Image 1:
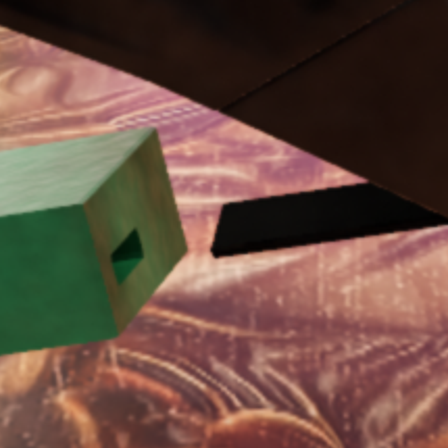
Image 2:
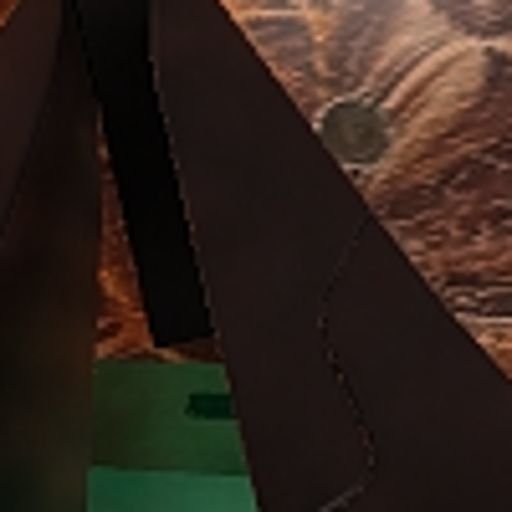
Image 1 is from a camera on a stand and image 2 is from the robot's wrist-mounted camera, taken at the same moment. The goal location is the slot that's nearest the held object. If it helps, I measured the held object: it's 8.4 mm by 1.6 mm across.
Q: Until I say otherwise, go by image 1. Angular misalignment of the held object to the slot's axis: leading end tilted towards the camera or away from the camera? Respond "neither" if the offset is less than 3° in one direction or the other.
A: neither
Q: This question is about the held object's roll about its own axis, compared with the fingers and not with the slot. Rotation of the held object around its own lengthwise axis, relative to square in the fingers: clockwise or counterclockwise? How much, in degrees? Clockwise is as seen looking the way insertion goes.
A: counterclockwise, 7°
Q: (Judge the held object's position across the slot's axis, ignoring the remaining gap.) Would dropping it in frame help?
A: Yes
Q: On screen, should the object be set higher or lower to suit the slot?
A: lower
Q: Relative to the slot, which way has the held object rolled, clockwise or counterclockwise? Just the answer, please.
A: counterclockwise
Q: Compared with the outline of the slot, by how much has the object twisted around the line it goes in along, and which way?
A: Anticlockwise, 21°.
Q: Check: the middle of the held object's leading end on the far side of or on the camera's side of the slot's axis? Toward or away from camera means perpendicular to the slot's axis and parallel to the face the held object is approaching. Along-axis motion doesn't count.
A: far side
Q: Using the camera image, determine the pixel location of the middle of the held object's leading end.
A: [217, 231]
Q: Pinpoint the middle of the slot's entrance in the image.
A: [127, 256]
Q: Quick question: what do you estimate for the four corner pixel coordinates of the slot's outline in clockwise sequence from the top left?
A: [136, 226], [144, 256], [118, 287], [109, 256]
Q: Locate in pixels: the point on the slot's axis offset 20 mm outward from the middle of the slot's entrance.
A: [297, 229]
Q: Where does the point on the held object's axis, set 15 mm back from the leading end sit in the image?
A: [344, 212]
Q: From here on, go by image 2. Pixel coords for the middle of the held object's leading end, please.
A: [191, 338]
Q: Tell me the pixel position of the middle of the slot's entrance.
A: [231, 405]
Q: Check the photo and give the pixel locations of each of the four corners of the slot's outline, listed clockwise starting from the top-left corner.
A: [190, 391], [279, 394], [275, 421], [182, 416]
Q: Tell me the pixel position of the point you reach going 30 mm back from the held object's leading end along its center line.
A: [140, 95]
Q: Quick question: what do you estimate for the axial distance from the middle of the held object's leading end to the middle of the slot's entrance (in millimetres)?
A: 10.2 mm
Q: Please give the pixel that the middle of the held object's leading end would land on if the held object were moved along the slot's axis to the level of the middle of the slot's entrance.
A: [208, 408]
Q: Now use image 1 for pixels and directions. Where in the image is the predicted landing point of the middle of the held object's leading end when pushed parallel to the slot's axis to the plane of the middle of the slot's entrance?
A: [132, 244]
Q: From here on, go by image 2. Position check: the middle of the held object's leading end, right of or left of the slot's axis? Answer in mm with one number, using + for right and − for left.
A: -2.6
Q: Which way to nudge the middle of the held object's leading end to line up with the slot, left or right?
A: right
